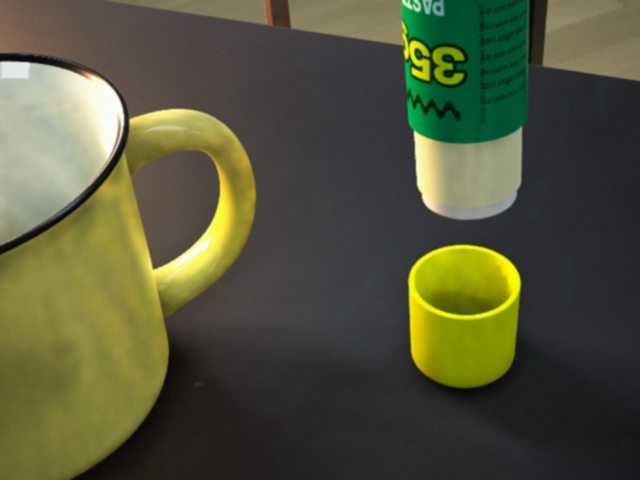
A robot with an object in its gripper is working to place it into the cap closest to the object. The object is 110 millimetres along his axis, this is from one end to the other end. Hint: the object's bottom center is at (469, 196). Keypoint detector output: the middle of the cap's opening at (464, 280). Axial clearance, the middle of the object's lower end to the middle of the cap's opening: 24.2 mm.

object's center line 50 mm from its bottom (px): (465, 15)
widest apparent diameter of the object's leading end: 94 px
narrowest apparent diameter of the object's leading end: 48 px
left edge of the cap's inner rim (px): (413, 278)
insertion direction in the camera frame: [0.08, 0.77, 0.63]
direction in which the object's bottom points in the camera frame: [0.11, 0.83, 0.54]
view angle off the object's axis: 59°
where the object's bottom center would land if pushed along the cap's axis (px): (467, 264)
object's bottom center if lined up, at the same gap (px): (465, 211)
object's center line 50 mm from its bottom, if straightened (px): (473, 24)

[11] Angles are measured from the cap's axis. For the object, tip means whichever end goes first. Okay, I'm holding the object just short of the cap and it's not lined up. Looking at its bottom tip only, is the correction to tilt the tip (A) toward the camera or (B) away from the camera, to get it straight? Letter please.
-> B

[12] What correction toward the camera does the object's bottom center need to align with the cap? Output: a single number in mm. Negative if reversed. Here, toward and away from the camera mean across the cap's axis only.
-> 7

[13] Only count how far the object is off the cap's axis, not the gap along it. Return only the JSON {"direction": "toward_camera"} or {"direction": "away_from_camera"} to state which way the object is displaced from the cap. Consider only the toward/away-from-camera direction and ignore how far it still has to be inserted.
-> {"direction": "away_from_camera"}

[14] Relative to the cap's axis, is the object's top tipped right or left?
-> left
